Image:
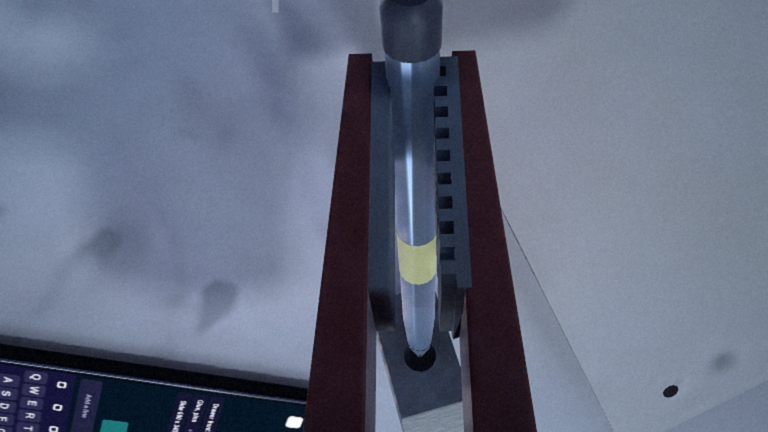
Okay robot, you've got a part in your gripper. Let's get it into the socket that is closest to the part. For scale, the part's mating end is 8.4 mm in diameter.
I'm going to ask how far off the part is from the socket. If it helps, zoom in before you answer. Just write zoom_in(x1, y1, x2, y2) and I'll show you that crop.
zoom_in(370, 290, 470, 390)
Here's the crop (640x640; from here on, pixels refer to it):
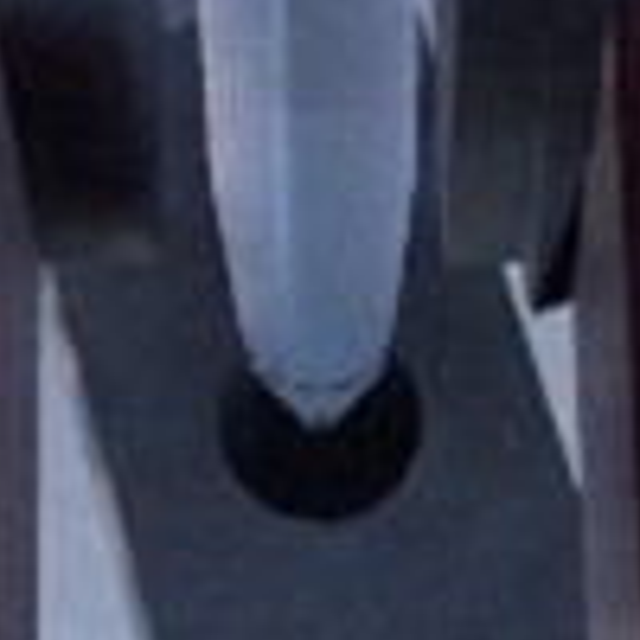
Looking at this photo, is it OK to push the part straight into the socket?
No. Swing the part's tail end 6° nearer to the camera, pivoting on its leading end. Then push it straight in.
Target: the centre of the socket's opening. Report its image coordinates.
x=319, y=420
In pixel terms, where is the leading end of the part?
x=319, y=406
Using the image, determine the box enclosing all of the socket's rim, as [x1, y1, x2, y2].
[215, 320, 422, 522]
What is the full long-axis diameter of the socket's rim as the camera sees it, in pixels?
208
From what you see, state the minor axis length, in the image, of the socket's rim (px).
198
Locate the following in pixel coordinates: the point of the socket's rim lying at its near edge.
x=326, y=522
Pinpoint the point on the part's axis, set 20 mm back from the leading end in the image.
x=314, y=224
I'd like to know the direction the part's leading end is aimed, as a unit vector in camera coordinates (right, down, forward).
[0.05, 0.56, 0.82]
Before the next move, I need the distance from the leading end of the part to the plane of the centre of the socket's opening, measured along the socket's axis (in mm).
2.5
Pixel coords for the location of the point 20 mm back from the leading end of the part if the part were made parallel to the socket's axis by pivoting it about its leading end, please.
x=309, y=267
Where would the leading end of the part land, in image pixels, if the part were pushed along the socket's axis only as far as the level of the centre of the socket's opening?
x=320, y=422
